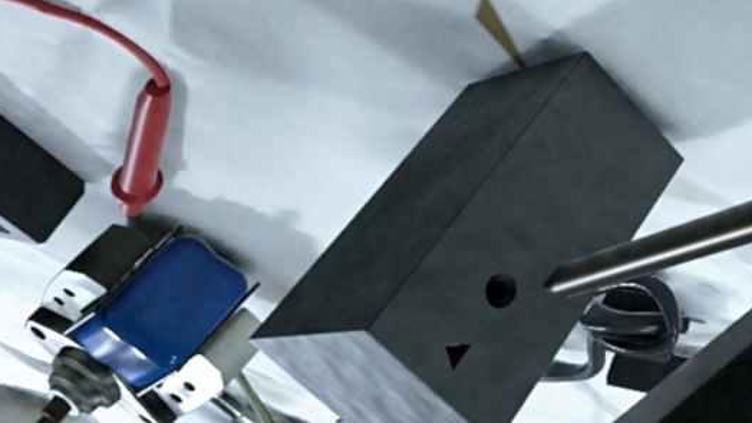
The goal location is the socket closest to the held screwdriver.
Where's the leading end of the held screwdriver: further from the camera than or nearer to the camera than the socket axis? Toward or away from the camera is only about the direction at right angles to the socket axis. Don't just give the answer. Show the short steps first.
Leading end at (548, 286), socket at (501, 290)
Gap along the axis ≈ 18.4 mm
Pushed straight in, it lands at (489, 292)
Its miss has a component of 11.2 px nearer to the camera
Scale that way ≈ 4.86 px/mm
Offset = 11.2 / 4.86 = 2.3 mm
Final answer: Nearer
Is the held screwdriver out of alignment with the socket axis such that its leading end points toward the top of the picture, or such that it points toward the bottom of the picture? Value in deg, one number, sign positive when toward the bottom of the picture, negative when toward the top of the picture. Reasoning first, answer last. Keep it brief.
Leading end at (548, 286)
50 mm back along its center line: (699, 237)
If it were straight, that would be at (741, 266)
The difference has a component of 32.5 px toward the top of the picture
At about 6.88 px/mm, that's 32.5 / 6.88 = 4.7 mm
Its tail end leans asin(4.7 / 50) = 5° that way, so its leading end points toward the bottom of the picture
Final answer: 5
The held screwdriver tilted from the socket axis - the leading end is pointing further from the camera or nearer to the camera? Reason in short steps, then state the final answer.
Leading end at (548, 286)
50 mm back along its center line: (699, 237)
If it were straight, that would be at (741, 266)
The difference has a component of 37.4 px nearer to the camera
At about 5.08 px/mm, that's 37.4 / 5.08 = 7.4 mm
Its tail end leans asin(7.4 / 50) = 9° that way, so its leading end points further from the camera
Final answer: Further
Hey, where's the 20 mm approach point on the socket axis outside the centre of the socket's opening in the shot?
(565, 283)
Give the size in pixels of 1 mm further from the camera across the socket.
4.8
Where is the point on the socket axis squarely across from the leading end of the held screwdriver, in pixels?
(559, 284)
